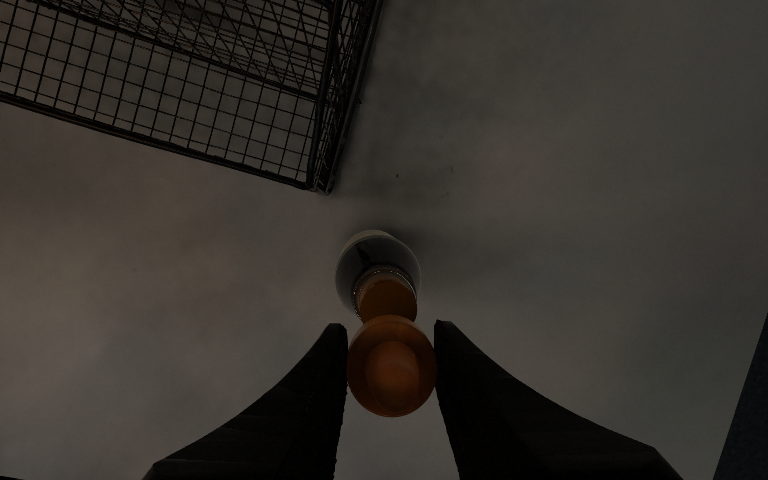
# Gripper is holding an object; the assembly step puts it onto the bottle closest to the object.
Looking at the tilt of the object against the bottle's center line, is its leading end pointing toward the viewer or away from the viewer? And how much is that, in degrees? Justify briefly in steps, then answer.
If it were straight, the object would be seen about 25° from end-on
It's seen about 10° from end-on
Its tail end leans 25 - 10 = 15° toward the viewer, so its leading end points away from the viewer
So: 15° away

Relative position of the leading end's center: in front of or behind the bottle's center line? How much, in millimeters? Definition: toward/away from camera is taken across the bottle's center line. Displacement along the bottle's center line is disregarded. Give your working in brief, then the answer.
Leading end at [389, 357], bottle at [388, 310]
Gap along the axis ≈ 20.9 mm
Pushed straight on, it lands at [384, 336]
Its miss has a component of 24.5 px away from the viewer
Scale that way ≈ 2.22 px/mm
Offset = 24.5 / 2.22 = 11.0 mm
So: 11.0 mm behind
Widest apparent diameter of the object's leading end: 87 px
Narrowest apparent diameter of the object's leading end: 83 px
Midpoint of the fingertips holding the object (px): [390, 344]
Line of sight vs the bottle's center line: 17°
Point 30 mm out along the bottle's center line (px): [397, 335]
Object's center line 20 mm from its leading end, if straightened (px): [396, 384]
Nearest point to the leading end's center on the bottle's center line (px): [394, 326]
